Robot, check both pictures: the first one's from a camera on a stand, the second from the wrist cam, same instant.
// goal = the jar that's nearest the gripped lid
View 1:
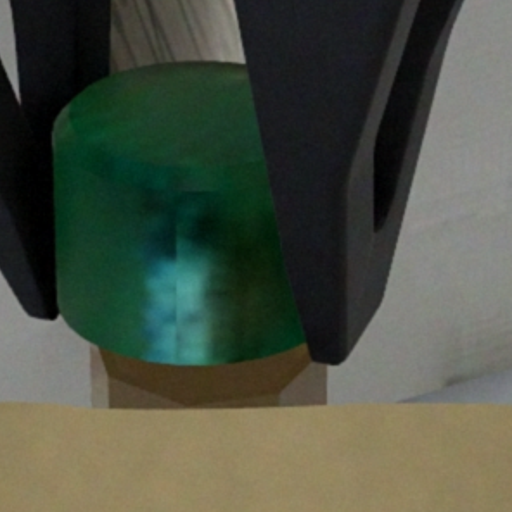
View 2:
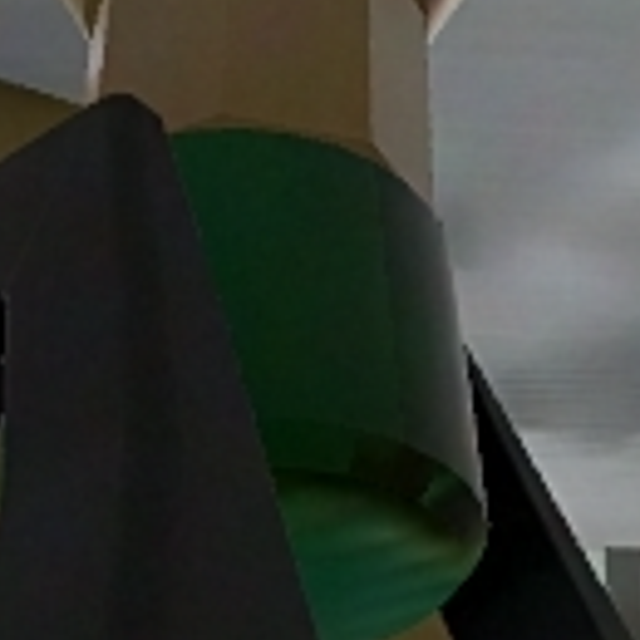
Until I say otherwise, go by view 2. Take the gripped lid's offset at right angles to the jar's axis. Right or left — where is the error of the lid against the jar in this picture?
Left
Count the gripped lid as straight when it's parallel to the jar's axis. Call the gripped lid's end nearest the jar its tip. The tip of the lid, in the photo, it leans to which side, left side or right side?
left
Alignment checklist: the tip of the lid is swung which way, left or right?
left
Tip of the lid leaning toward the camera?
No
